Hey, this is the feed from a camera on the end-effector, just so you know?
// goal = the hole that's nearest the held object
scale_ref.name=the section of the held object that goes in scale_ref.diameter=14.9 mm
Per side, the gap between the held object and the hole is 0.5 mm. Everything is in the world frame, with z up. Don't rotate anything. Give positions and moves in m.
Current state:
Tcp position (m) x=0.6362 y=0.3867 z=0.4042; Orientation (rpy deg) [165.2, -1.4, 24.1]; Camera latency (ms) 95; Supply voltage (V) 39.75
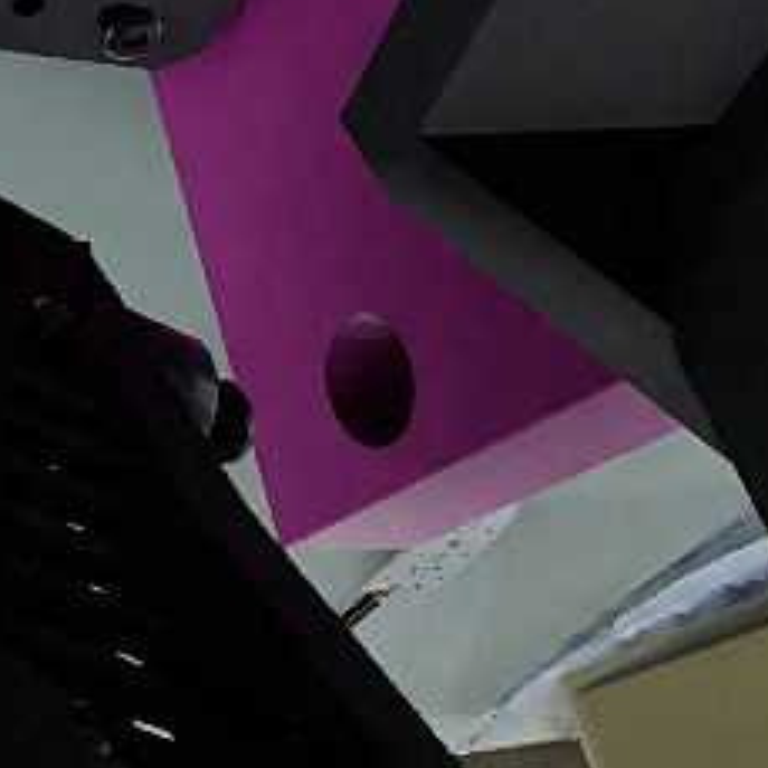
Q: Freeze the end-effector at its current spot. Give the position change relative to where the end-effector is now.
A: x=0.0000 y=0.0000 z=0.0000
